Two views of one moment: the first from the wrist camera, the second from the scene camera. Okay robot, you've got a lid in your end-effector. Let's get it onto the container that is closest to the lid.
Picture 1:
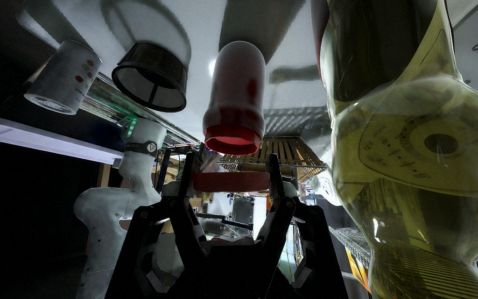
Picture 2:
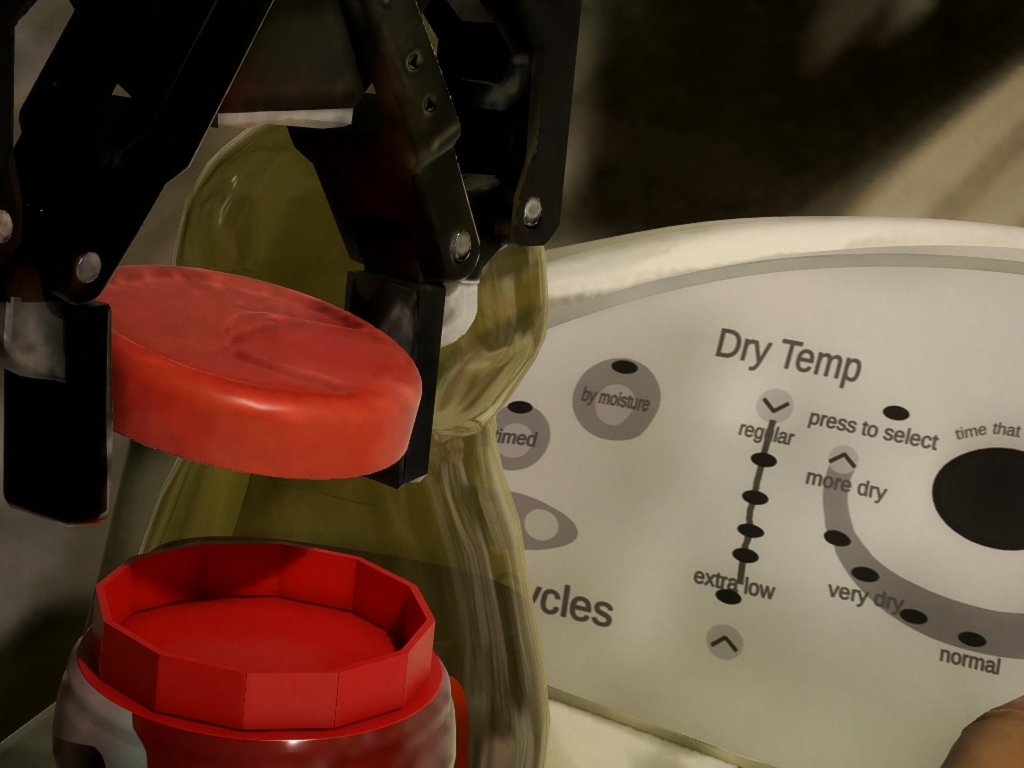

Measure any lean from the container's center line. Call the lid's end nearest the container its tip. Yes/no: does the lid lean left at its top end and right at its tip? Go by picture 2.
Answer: no

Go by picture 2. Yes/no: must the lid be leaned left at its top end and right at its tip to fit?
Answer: yes

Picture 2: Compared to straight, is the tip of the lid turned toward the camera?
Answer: No

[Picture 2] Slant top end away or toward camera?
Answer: away

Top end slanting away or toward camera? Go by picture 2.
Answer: toward

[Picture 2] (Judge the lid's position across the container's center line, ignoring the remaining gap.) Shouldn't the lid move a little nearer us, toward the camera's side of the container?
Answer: Yes

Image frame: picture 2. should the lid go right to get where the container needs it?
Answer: yes

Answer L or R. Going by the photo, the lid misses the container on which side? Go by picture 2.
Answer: L
